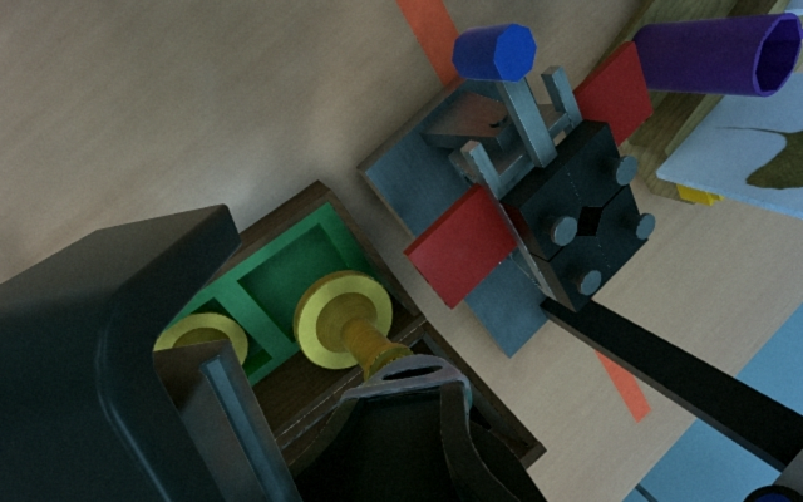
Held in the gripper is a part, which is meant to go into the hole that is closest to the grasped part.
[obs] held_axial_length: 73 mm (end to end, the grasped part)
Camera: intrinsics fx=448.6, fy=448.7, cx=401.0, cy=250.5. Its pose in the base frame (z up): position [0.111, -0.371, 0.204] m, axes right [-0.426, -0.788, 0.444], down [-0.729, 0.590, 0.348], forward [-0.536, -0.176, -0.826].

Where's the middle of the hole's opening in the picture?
[305, 285]

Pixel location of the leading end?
[342, 317]

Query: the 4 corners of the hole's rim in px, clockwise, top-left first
[235, 280], [319, 221], [365, 289], [292, 344]

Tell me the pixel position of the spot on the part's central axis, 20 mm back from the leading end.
[361, 338]

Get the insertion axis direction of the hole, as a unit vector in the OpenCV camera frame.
[-0.44, -0.35, 0.83]

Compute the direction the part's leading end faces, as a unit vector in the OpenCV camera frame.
[-0.47, -0.26, 0.84]

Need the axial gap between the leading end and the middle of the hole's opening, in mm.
33.4

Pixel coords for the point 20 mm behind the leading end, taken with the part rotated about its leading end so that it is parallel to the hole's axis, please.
[360, 342]

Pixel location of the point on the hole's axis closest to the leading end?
[327, 319]

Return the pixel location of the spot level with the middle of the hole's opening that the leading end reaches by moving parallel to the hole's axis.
[318, 283]

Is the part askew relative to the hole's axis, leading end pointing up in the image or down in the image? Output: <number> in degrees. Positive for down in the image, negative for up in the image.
+5

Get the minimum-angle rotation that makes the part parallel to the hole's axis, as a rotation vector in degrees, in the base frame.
[-4, -4, 0]

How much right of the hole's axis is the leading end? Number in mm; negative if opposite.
+5.9

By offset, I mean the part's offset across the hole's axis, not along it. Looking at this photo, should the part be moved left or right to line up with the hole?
It should be moved left.

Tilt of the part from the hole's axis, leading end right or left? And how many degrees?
2° left

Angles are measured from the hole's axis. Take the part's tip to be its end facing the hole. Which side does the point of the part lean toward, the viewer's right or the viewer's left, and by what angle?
The viewer's left, 2°
